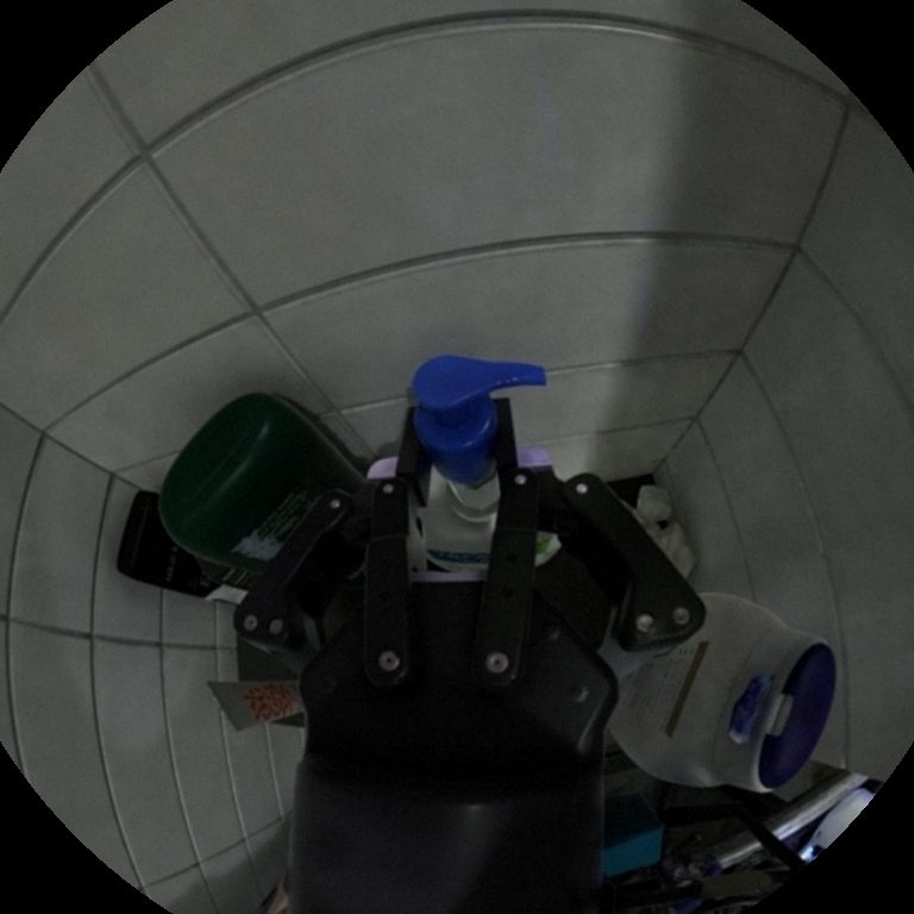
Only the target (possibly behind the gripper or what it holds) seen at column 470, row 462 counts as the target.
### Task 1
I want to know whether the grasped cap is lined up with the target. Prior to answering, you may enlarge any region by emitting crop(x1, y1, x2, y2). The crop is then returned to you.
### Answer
crop(380, 350, 550, 520)
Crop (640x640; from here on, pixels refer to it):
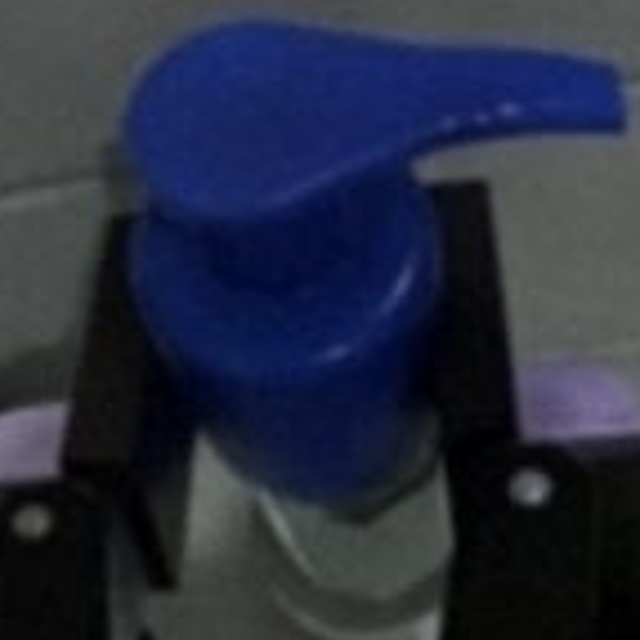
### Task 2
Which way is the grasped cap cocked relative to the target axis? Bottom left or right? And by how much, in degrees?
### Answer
left, 1°
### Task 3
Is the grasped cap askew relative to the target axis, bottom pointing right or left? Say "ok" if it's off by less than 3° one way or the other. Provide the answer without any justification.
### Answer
ok
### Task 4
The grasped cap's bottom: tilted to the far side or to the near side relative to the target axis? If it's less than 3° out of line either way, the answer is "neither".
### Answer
neither
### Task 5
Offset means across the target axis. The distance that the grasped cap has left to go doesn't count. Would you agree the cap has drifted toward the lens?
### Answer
No
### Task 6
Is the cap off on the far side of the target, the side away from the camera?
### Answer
Yes
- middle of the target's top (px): (342, 424)
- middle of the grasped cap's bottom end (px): (321, 376)
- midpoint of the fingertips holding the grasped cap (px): (310, 260)
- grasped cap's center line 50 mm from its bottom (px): (242, 117)
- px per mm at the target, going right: 8.8
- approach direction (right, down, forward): [0.16, 0.42, 0.89]
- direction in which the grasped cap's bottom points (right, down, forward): [0.15, 0.41, 0.90]
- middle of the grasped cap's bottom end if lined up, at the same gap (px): (338, 414)
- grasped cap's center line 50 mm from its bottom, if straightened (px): (232, 113)
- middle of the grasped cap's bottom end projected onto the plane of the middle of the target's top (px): (325, 387)
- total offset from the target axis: 0.0052 m
